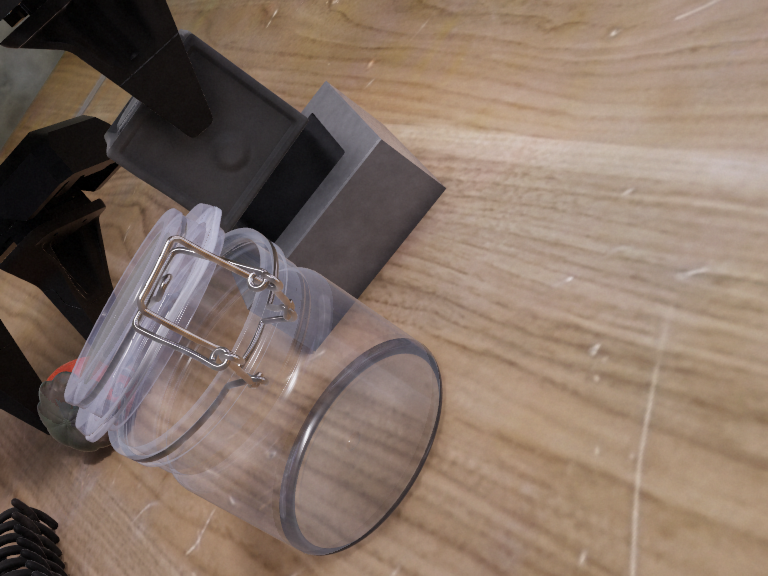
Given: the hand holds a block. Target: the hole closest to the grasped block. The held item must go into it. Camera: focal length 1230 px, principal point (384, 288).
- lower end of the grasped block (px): (258, 168)
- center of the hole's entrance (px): (285, 185)
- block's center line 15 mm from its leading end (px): (228, 146)
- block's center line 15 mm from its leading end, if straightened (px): (229, 147)
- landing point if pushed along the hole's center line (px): (284, 186)
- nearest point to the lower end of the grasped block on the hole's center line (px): (259, 167)

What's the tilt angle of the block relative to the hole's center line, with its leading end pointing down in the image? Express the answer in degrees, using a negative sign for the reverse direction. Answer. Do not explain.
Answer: 0

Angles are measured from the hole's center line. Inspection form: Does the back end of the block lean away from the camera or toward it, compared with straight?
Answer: The back end leans 8° away from the camera.

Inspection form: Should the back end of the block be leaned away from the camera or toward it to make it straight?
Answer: The back end should be leaned 8° toward the camera.

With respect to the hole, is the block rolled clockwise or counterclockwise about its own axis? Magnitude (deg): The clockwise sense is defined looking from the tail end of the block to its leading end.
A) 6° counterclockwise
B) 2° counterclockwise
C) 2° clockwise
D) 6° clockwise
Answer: A

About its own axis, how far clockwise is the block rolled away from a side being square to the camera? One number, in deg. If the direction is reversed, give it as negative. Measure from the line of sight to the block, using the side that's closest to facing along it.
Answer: 2
